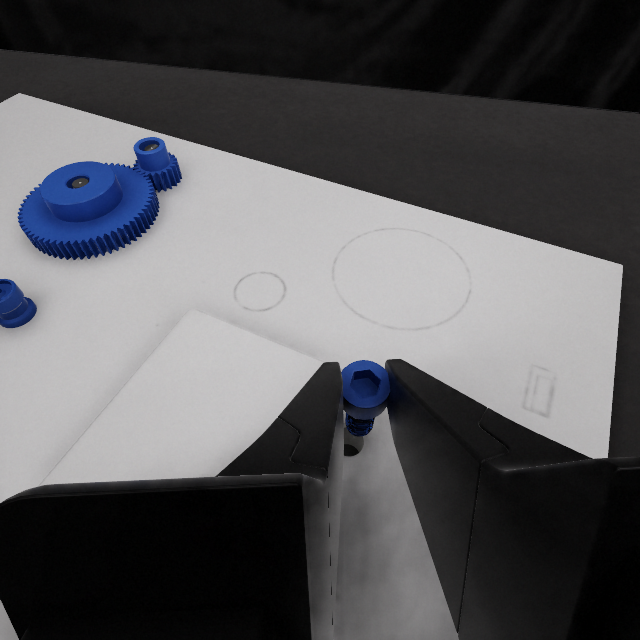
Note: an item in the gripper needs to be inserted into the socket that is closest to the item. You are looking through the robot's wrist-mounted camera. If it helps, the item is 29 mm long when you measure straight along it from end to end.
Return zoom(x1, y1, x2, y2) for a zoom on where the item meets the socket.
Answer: zoom(280, 360, 400, 480)
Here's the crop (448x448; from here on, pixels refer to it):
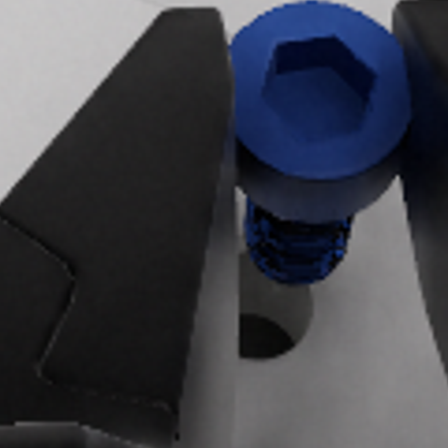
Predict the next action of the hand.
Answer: Tilt the item's tail end 4° away from the camera, pivoting on its lower end. Move the item 2.3 mm left and 4.1 mm toward the camera. Then slide it straight in.
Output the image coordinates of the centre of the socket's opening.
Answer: [256, 304]
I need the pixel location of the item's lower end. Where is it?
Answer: [295, 234]
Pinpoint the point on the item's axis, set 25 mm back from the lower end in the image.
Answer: [314, 107]
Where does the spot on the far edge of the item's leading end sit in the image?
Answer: [302, 185]
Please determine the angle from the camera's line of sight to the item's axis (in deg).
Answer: 20°
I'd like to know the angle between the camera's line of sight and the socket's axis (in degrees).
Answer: 22°
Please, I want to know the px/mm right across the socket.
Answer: 12.3
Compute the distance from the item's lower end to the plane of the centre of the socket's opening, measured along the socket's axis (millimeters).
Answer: 5.5 mm
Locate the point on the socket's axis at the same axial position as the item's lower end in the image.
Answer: [259, 277]
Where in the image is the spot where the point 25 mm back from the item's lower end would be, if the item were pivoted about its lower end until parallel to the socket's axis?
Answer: [319, 82]
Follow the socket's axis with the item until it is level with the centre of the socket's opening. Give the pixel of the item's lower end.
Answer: [290, 262]
